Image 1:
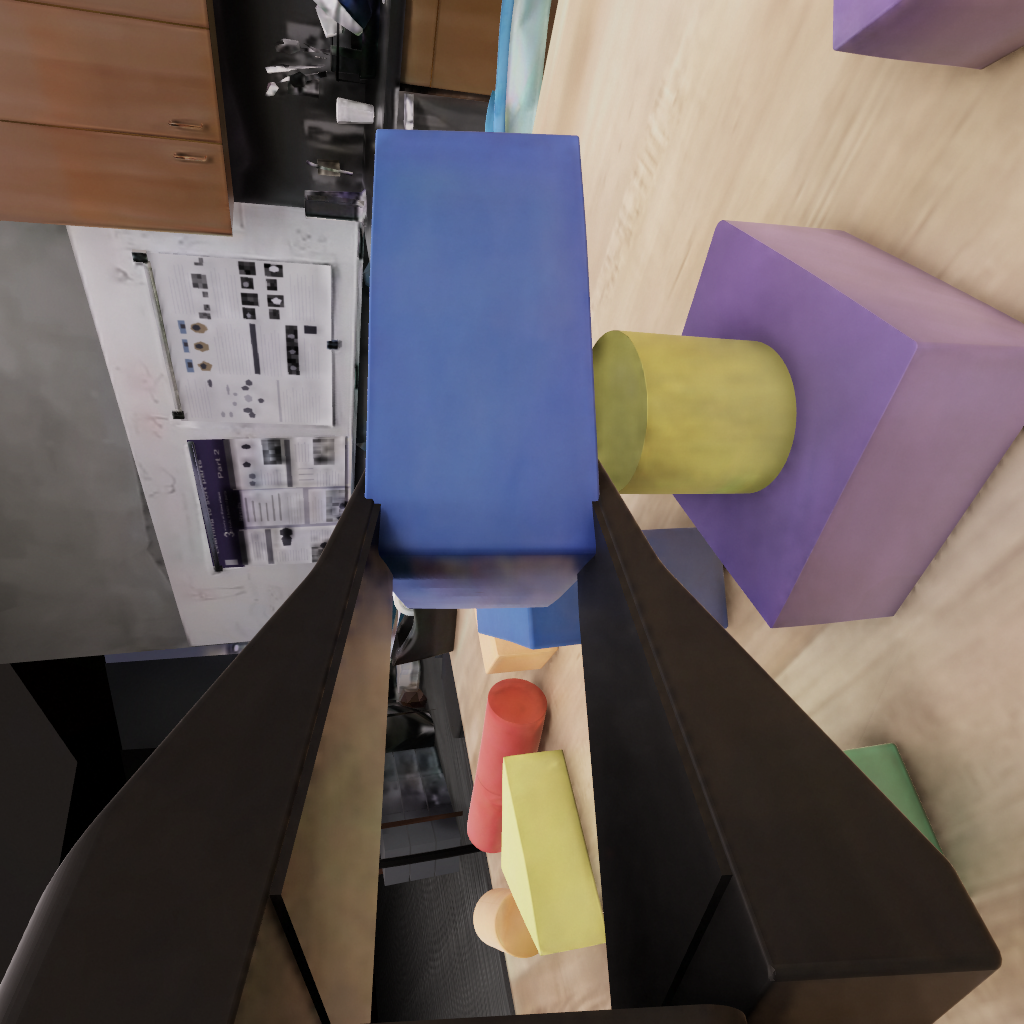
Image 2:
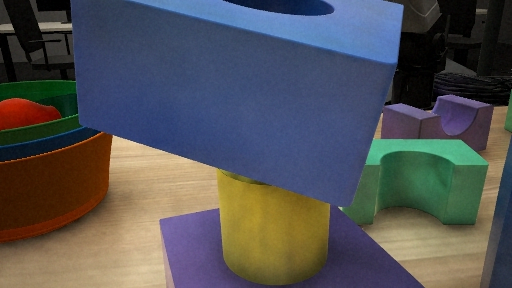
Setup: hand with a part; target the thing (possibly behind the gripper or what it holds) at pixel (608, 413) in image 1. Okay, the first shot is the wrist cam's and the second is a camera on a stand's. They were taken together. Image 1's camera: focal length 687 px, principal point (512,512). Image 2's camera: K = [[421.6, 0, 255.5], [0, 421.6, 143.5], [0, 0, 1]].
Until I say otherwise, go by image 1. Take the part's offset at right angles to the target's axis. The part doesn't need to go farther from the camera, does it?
Yes, it does.
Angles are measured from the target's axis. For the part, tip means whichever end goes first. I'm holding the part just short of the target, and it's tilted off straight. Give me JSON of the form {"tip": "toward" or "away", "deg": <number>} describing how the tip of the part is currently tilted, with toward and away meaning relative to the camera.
{"tip": "toward", "deg": 12.9}
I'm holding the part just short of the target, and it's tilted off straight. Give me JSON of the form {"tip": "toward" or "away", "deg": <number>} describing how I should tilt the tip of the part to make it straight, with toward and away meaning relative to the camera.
{"tip": "away", "deg": 12.9}
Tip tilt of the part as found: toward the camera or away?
As found, the tip is tilted 12.9° toward the camera.
